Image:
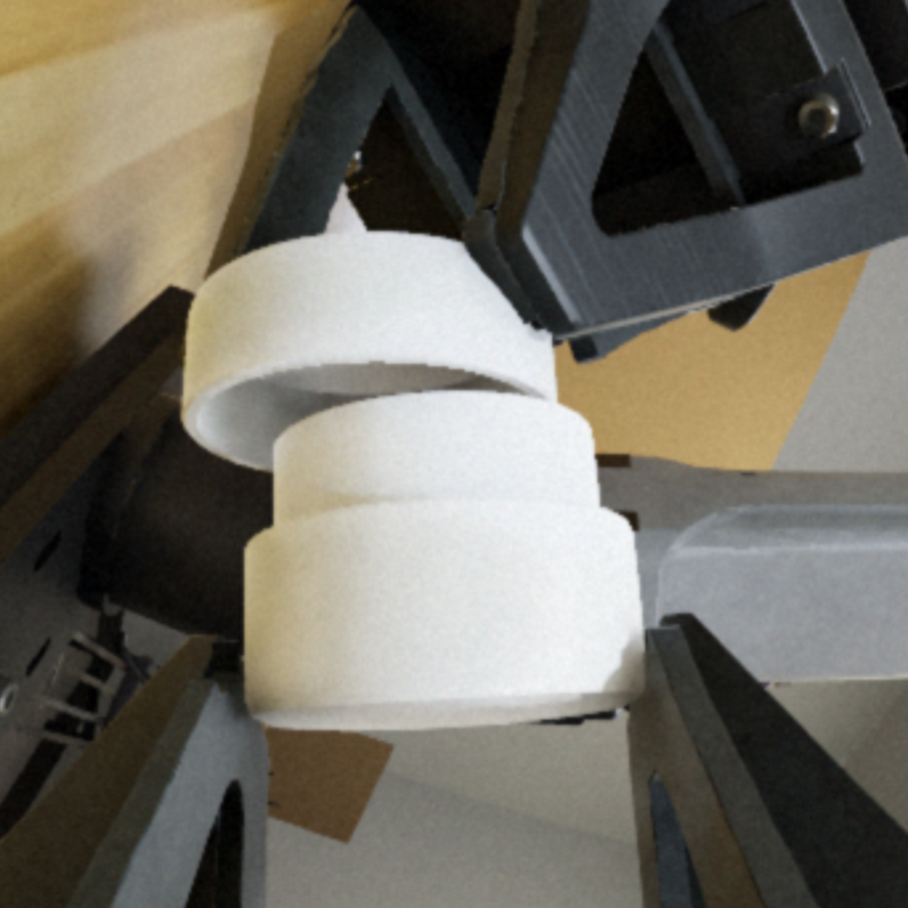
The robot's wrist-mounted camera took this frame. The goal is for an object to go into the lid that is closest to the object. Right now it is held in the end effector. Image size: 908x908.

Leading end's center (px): (433, 450)
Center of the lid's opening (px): (370, 429)
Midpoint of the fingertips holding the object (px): (441, 673)
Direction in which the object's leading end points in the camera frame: [-0.05, -0.91, 0.41]
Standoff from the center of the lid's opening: 2 mm
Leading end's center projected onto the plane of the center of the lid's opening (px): (432, 435)
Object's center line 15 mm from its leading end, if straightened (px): (438, 614)
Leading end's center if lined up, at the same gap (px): (370, 445)
